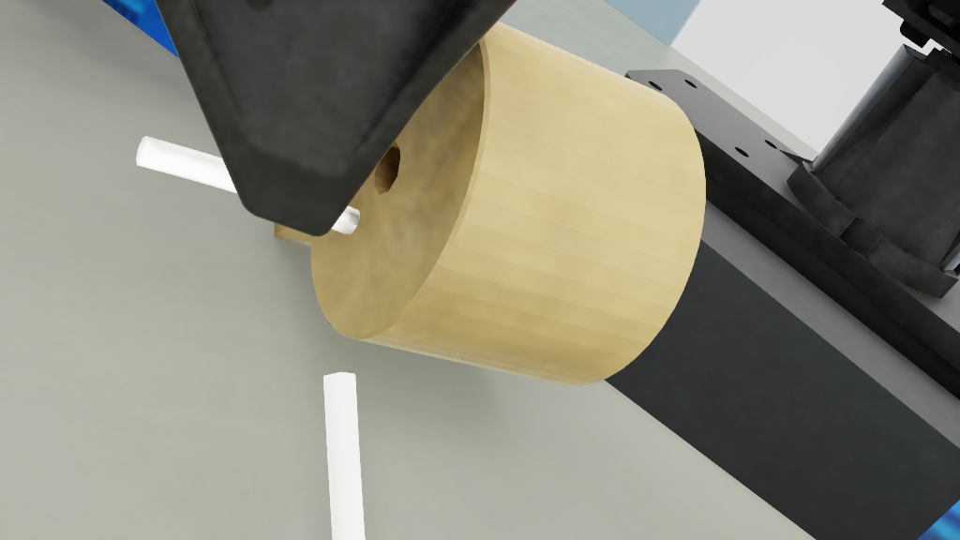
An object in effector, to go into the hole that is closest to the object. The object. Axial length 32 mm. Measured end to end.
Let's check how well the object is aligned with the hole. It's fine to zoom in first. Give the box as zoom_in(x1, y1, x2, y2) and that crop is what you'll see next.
zoom_in(170, 30, 490, 350)
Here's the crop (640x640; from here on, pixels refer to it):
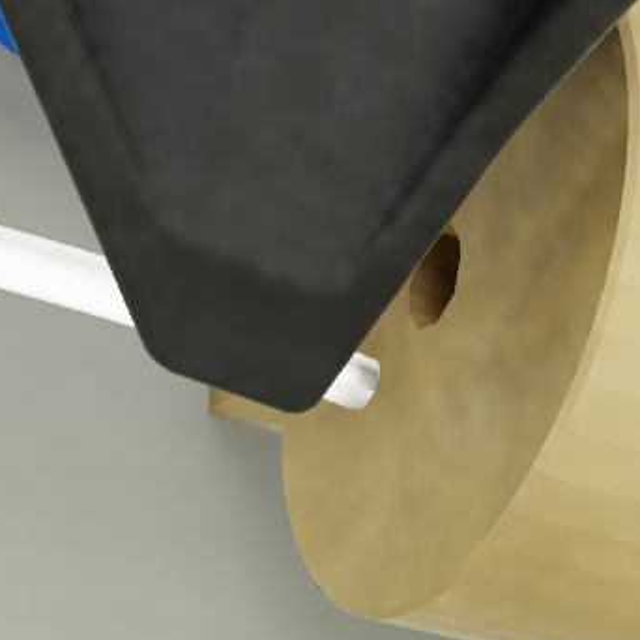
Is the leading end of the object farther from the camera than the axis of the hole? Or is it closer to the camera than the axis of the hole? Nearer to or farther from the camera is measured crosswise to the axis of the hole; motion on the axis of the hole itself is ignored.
Closer
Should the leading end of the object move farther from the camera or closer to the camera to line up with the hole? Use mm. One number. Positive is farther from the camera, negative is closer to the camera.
5.3
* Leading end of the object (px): (368, 386)
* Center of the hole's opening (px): (434, 275)
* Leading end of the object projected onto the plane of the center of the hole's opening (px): (426, 402)
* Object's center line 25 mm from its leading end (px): (39, 273)
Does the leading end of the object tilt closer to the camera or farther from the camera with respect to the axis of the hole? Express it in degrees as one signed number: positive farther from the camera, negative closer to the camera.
-1
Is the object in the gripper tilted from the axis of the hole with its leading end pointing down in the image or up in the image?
Down
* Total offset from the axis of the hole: 10.7 mm
